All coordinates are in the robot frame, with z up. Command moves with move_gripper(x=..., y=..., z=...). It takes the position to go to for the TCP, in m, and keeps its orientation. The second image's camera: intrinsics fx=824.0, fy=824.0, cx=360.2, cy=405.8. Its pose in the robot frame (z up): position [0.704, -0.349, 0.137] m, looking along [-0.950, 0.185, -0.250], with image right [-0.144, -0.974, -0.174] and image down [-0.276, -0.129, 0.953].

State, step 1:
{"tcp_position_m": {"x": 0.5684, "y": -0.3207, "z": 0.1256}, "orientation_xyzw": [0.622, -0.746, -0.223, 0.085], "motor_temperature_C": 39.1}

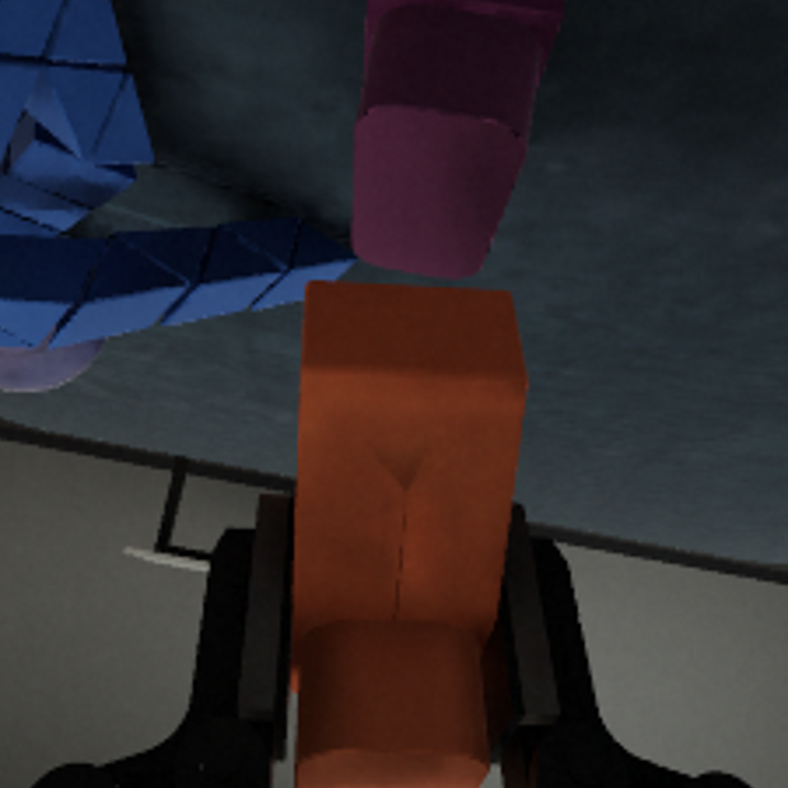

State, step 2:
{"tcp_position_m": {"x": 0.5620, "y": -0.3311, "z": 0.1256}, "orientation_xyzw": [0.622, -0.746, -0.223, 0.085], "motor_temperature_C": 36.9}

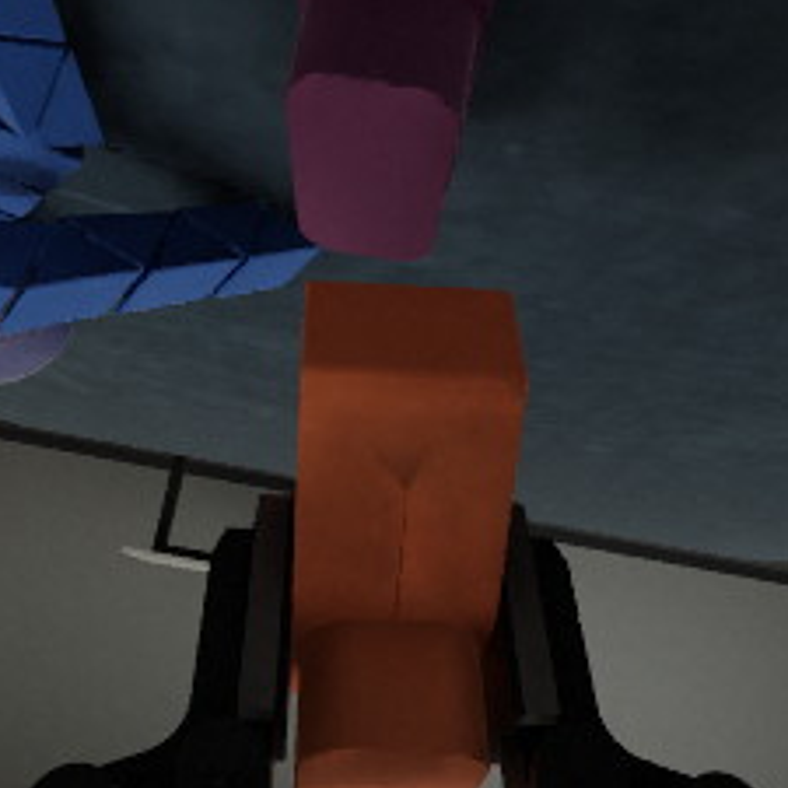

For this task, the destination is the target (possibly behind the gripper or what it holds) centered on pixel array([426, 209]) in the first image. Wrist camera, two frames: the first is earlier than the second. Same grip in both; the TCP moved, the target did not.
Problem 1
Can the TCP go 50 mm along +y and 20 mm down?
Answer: move_gripper(x=0.5620, y=-0.2811, z=0.1056)
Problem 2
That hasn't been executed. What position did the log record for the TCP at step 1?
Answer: {"x": 0.5684, "y": -0.3207, "z": 0.1256}
